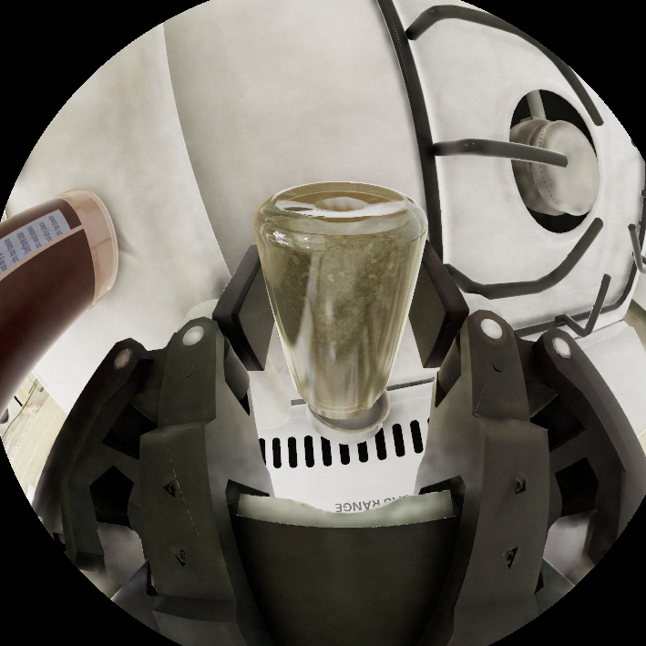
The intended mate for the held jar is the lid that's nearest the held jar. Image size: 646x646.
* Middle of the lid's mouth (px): (349, 396)
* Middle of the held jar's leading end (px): (340, 382)
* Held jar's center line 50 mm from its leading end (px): (340, 307)
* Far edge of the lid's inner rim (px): (355, 370)
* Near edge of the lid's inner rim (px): (342, 429)
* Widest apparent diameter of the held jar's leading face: 81 px
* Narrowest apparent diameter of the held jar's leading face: 69 px
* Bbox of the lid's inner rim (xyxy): [310, 369, 386, 429]
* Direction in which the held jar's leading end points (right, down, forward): [0.01, 0.68, 0.73]
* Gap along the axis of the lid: 11.0 mm
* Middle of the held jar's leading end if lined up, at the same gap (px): (353, 383)
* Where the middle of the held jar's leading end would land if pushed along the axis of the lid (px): (337, 396)
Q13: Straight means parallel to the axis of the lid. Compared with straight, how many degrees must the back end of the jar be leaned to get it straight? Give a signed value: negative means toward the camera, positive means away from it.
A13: +13°
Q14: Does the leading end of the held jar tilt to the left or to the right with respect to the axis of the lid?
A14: Right
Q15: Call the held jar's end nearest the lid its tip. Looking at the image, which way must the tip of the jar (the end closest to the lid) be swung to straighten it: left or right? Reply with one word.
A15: left
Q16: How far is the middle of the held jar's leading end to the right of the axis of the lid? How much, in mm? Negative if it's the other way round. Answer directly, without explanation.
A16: -6.2
